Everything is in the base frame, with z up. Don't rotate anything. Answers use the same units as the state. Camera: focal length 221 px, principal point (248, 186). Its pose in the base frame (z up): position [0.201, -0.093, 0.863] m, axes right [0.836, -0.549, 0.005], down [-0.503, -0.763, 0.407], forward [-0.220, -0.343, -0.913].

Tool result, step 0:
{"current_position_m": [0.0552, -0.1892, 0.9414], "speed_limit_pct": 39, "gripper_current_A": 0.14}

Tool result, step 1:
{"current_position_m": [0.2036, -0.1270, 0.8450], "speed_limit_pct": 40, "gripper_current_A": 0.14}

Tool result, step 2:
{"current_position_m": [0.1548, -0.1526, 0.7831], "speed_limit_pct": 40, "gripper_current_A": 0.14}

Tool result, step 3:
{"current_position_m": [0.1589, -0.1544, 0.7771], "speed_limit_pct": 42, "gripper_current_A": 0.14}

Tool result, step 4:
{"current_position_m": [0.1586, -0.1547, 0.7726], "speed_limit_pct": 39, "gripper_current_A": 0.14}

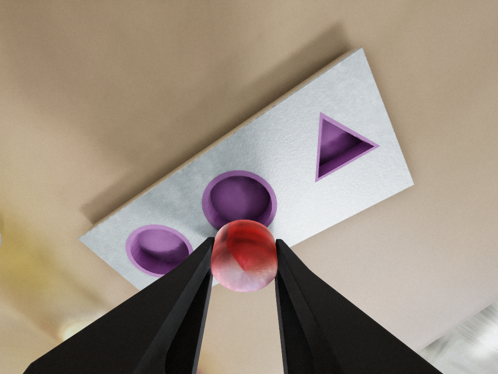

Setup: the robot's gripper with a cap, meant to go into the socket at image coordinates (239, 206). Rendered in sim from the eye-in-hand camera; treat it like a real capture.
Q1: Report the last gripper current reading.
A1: 0.14 A
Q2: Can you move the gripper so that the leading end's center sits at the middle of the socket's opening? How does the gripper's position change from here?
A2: [0.0091, 0.0187, -0.0048]
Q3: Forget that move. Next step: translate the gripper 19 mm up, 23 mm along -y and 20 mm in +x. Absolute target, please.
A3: [0.1786, -0.1777, 0.7916]
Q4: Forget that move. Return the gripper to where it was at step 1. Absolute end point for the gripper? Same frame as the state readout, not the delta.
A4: [0.2036, -0.1270, 0.8450]
